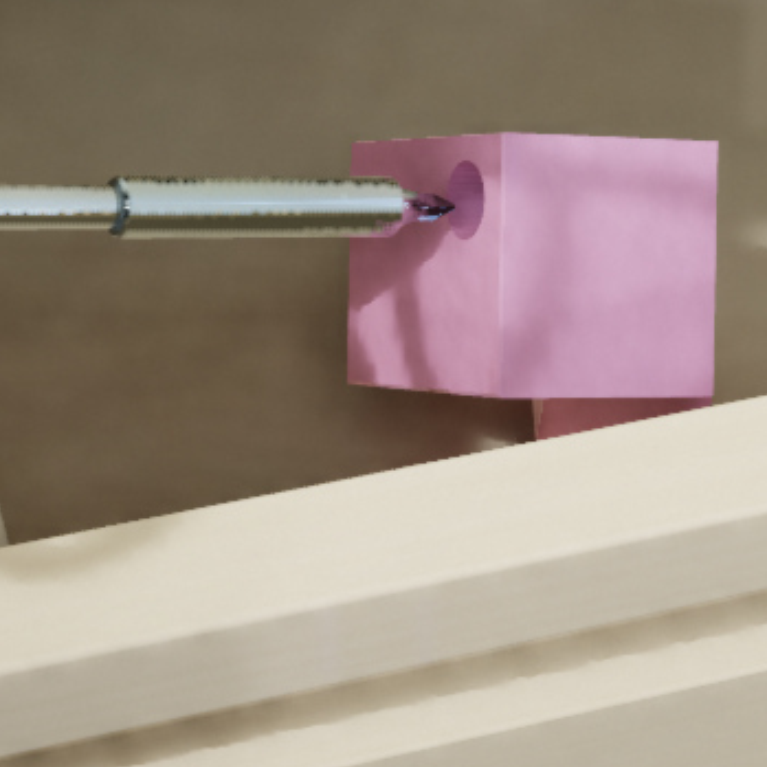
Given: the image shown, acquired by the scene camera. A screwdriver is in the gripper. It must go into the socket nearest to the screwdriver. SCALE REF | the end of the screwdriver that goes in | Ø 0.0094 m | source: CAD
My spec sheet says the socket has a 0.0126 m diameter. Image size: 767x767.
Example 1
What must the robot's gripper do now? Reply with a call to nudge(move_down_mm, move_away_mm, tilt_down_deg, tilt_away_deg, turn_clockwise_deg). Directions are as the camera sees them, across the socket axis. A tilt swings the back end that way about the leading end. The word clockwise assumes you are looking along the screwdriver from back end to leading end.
nudge(-1.0, -2.8, -1, 1, 0)
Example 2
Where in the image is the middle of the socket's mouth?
(465, 200)
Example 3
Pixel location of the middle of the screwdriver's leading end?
(453, 206)
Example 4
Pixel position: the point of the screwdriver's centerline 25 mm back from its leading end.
(312, 206)
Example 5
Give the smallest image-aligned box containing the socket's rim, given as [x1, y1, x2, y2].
[446, 160, 484, 240]
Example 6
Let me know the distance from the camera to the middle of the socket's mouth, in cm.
47.3 cm
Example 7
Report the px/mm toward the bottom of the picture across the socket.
6.3
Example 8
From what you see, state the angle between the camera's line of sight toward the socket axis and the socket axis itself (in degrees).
61
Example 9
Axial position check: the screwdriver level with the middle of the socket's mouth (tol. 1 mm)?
yes
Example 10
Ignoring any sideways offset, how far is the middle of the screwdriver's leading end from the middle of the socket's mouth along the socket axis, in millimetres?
1 mm
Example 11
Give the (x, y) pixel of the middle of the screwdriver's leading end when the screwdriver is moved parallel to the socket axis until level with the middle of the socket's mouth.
(456, 206)
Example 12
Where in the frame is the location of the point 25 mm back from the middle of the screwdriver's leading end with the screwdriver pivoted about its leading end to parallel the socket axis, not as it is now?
(311, 202)
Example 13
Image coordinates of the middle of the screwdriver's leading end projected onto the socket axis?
(462, 200)
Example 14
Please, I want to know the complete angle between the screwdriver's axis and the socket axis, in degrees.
2
